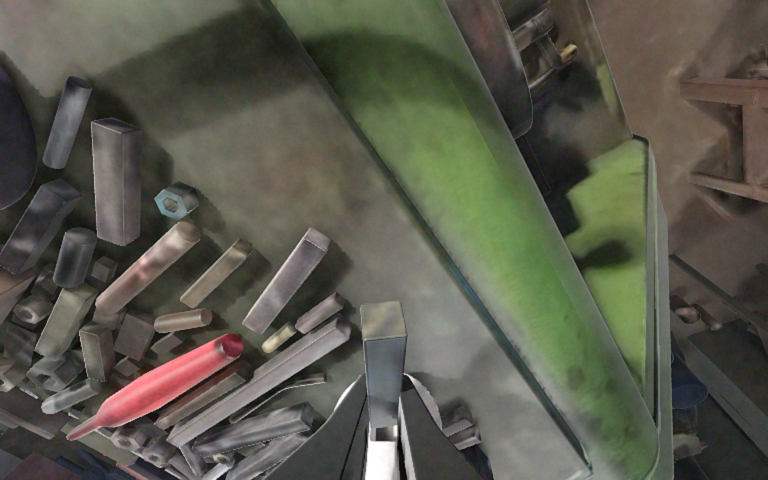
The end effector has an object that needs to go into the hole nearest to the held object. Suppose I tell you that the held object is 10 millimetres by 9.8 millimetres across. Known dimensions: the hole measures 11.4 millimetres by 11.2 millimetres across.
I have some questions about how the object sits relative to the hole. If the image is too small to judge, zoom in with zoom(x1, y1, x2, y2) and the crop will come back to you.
zoom(340, 370, 440, 470)
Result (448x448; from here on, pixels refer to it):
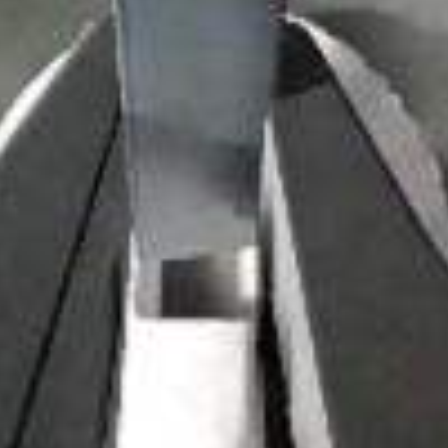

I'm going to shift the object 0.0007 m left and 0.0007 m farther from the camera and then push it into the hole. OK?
No. Swing the object's tail end 6° left, pivoting on its leading end. Turn it 9° clockwise, as seen from its tail end. Then make that move, and slide it straight in.

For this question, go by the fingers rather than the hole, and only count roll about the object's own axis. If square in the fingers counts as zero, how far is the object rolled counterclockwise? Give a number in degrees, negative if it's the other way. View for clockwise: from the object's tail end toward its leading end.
9

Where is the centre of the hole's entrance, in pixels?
[201, 245]

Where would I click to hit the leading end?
[192, 189]

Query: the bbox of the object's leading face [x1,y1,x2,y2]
[124, 115, 263, 267]

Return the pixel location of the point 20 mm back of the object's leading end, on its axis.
[192, 86]

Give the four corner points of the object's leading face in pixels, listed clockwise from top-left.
[124, 130], [244, 115], [263, 250], [135, 267]

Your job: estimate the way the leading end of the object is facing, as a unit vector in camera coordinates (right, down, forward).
[0.00, 0.72, 0.69]

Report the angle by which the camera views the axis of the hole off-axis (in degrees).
17

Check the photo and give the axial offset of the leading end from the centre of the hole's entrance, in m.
0.0155

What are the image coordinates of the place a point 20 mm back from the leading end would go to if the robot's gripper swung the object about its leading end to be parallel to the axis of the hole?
[161, 89]

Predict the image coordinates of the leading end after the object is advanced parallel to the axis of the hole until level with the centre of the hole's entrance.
[211, 250]

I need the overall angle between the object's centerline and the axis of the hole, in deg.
6
